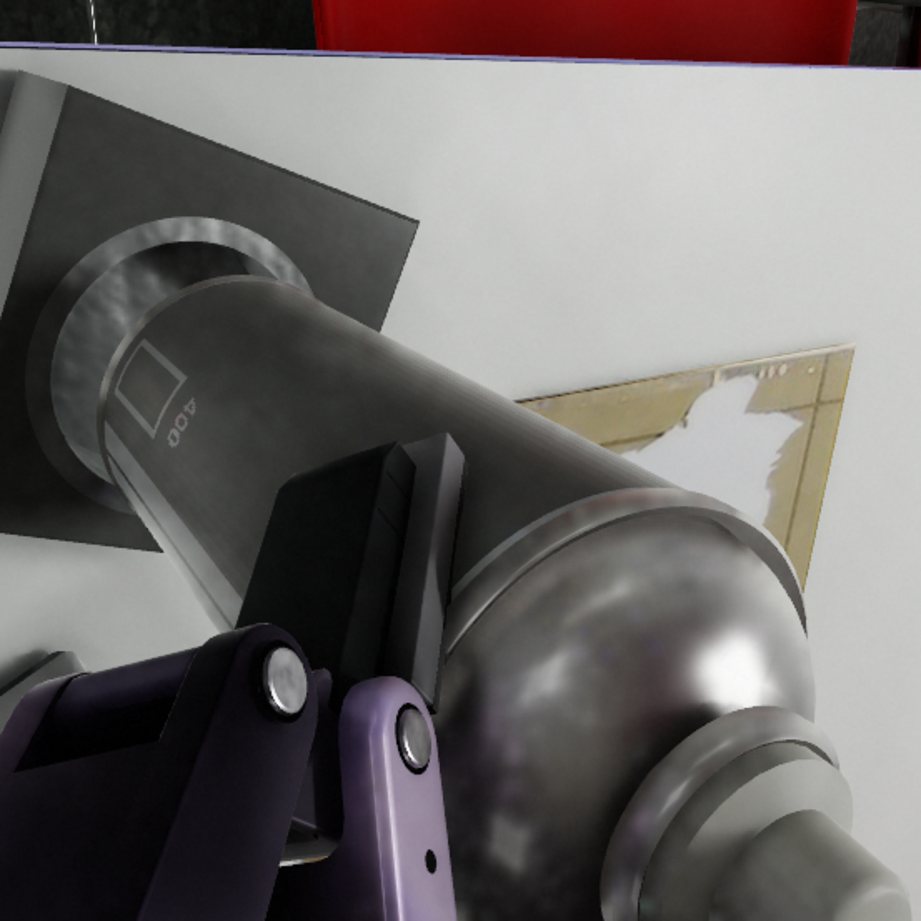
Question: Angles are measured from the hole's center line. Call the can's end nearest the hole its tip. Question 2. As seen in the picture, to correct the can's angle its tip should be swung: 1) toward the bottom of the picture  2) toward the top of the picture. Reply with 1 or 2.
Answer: 2

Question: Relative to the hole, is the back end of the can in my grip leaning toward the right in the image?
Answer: No

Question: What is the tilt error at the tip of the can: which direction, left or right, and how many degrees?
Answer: Right, 4°

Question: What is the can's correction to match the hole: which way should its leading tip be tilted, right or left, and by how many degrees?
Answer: Left, 4 degrees

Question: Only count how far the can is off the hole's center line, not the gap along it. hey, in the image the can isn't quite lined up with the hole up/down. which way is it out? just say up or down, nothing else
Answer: up

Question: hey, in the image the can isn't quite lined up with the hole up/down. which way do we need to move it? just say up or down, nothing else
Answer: down
